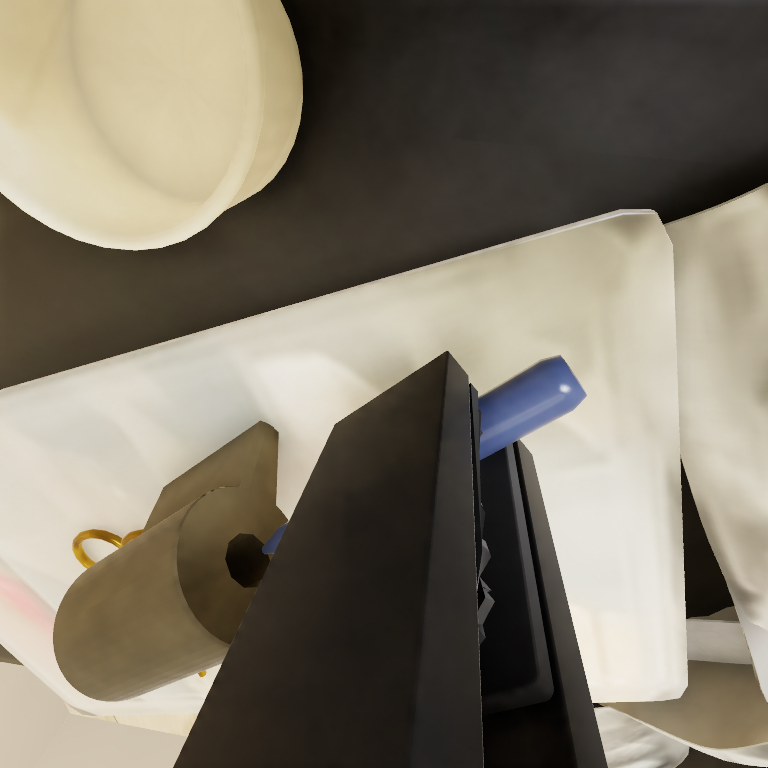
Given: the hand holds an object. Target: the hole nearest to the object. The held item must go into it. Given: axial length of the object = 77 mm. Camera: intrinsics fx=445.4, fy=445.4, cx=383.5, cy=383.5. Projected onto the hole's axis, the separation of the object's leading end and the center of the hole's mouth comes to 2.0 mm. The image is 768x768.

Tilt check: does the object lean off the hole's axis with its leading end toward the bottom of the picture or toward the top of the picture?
down
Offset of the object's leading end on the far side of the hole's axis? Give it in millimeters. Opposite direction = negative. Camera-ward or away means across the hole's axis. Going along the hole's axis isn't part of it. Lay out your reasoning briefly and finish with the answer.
Leading end at (265, 550), hole at (248, 559)
Gap along the axis ≈ 2.0 mm
Pushed straight in, it lands at (259, 553)
Its miss has a component of 12.6 px further from the camera
Scale that way ≈ 3.42 px/mm
Offset = 12.6 / 3.42 = 3.7 mm
=> 3.7
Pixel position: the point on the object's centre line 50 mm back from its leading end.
(439, 451)
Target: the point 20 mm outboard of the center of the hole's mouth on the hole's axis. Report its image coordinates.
(311, 527)
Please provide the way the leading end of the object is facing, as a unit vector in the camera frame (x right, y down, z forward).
[-0.76, 0.52, 0.39]
